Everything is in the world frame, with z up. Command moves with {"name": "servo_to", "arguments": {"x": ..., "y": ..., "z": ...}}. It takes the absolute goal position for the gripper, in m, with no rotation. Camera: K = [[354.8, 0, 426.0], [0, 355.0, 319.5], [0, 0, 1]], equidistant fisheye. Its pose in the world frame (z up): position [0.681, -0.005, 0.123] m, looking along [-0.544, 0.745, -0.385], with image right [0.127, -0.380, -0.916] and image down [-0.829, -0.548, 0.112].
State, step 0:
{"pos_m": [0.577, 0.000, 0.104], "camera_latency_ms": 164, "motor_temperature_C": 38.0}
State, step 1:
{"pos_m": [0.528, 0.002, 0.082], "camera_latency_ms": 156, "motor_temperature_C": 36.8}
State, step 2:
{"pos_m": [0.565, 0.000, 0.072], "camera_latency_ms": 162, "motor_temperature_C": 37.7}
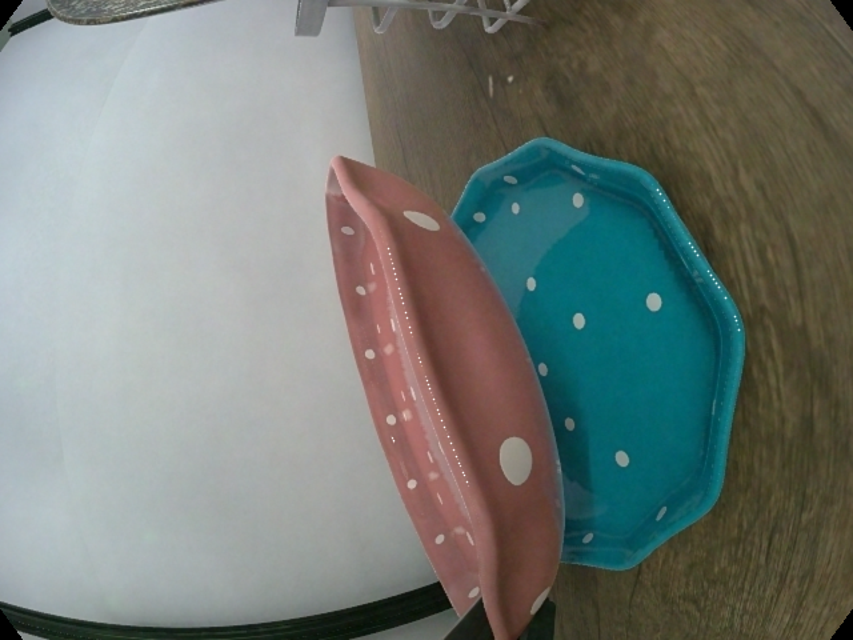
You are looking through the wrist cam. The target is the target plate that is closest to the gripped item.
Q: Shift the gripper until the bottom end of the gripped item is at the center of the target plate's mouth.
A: {"name": "servo_to", "arguments": {"x": 0.574, "y": -0.002, "z": 0.033}}
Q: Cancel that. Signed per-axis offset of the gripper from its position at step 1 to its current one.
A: [0.037, -0.002, -0.010]
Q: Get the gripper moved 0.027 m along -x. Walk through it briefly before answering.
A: Now at [0.565, 0.000, 0.072]
Move by [-0.027, 0.000, 0.000]
x: 0.565 - 0.027 = 0.538
y: 0.000 + 0.000 = 0.000
z: 0.072 + 0.000 = 0.072
Answer: {"name": "servo_to", "arguments": {"x": 0.538, "y": 0.000, "z": 0.072}}
